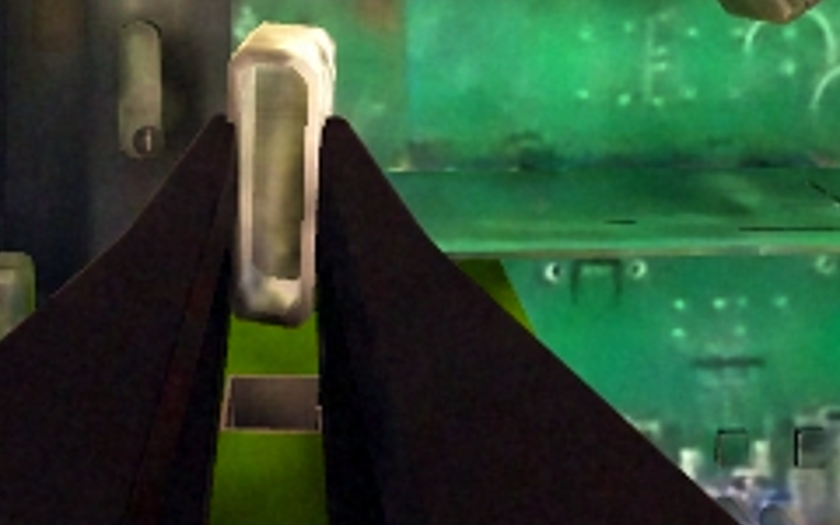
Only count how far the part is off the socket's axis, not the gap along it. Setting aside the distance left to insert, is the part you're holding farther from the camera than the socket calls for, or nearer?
Nearer

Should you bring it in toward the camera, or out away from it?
Out away from it

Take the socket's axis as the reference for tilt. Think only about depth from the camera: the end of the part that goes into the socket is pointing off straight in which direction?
Away from the camera

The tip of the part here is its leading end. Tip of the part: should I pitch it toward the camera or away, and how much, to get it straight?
Toward, 9°

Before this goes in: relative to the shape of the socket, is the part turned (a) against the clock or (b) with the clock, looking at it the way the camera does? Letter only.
b

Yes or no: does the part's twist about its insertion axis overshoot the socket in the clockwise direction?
Yes

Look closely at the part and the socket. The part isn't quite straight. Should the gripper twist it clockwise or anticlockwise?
anticlockwise

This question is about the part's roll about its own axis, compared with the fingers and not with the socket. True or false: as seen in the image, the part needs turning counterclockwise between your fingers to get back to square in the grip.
True
